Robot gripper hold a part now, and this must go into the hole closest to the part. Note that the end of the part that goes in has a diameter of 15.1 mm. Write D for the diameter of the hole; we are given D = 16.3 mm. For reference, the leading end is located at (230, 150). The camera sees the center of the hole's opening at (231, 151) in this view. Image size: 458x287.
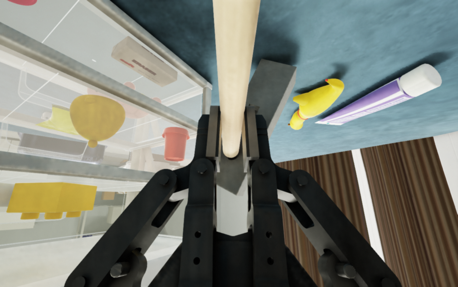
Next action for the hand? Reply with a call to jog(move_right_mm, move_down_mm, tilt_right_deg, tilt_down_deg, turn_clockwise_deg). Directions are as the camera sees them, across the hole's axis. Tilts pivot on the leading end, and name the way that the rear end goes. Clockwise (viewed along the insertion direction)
jog(0.0, -0.2, -16, 7, 0)
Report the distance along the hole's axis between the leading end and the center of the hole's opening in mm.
Hard to tell at this size: roughly 0 to 8 mm. A closer look would settle it.
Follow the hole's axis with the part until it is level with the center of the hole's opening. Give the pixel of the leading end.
(231, 151)
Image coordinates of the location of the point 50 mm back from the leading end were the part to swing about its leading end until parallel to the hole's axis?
(212, 133)
